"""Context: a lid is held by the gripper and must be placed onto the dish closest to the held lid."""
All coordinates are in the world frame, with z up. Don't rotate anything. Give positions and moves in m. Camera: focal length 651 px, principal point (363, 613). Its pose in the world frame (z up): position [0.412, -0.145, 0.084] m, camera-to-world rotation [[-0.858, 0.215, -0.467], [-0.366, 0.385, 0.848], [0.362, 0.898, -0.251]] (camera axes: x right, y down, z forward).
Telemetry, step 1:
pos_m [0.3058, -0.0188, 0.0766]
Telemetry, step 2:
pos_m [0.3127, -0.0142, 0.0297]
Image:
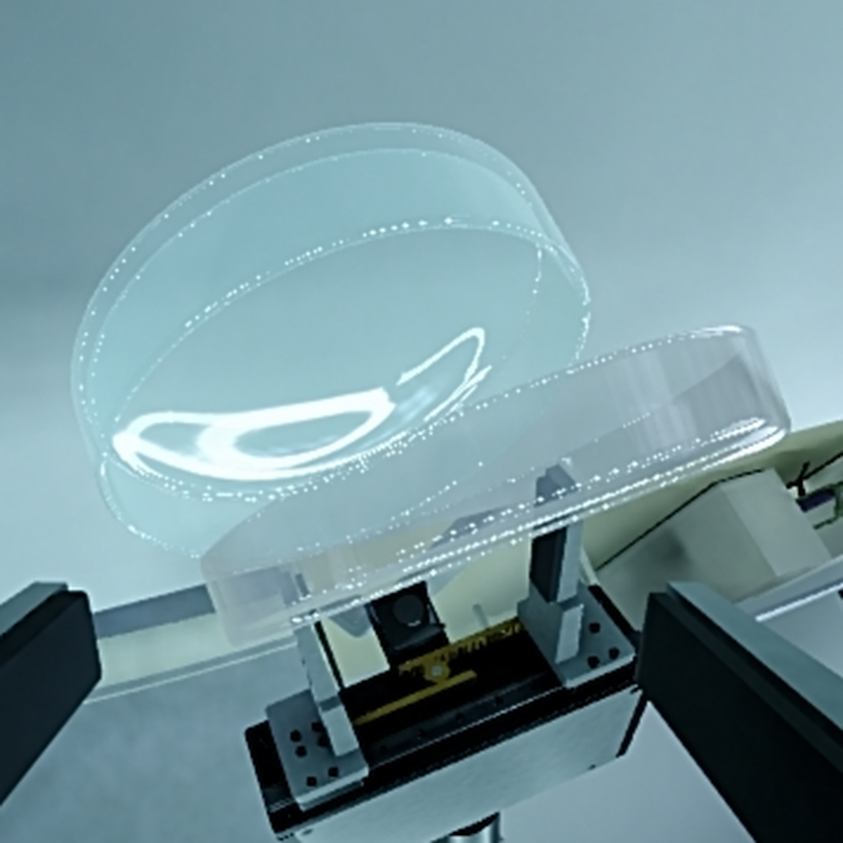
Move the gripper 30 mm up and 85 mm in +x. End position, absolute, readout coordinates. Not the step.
[0.3977, -0.0142, 0.0597]
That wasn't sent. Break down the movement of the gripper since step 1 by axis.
[0.0069, 0.0046, -0.0469]
